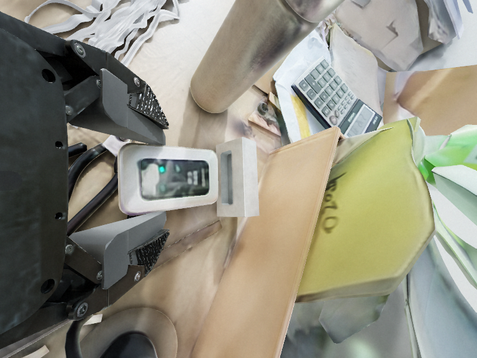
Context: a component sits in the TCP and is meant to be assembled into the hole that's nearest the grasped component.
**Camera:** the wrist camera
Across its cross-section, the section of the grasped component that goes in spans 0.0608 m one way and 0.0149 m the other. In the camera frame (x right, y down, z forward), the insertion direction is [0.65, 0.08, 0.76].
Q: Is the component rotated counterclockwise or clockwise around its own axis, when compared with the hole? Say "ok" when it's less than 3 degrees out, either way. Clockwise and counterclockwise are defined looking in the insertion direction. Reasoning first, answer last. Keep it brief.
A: Across its leading end, its midline runs from (215, 155) to (215, 198)
Matched to the hole, that would run from (213, 155) to (217, 198)
So it's rolled about 7° clockwise
Answer: Clockwise

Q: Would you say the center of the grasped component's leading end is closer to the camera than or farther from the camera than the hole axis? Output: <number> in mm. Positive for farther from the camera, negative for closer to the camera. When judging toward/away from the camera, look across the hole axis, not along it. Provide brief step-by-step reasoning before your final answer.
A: Leading end at (215, 176), hole at (226, 177)
Gap along the axis ≈ 10.5 mm
Pushed straight in, it lands at (221, 177)
Its miss has a component of 4.6 px farther from the camera
Scale that way ≈ 0.59 px/mm
Offset = 4.6 / 0.59 = 7.8 mm
Answer: +7.8

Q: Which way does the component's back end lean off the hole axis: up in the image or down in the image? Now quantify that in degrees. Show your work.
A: Leading end at (215, 176)
50 mm back along its center line: (173, 177)
If it were straight, that would be at (177, 172)
The difference has a component of 6.0 px down in the image
At about 1.01 px/mm, that's 6.0 / 1.01 = 5.9 mm
Its back end leans asin(5.9 / 50) = 7° that way, so its leading end points up in the image
Answer: 7 degrees down

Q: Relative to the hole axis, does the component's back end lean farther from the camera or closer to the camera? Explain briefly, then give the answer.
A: If it were straight, the component would be seen about 48° from end-on
It's seen about 56° from end-on
Its back end leans 56 - 48 = 8° farther from the camera, so its leading end points closer to the camera
Answer: Farther

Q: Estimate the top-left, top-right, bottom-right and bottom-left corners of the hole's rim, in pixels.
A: (220, 152), (231, 149), (233, 204), (221, 205)

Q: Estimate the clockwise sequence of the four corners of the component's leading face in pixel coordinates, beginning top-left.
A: (211, 155), (218, 154), (219, 198), (212, 197)

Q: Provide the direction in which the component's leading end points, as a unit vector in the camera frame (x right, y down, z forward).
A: [0.75, -0.03, 0.66]

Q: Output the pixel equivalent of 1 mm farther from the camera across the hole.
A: 0.6

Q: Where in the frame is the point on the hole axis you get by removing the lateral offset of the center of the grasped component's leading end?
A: (220, 176)
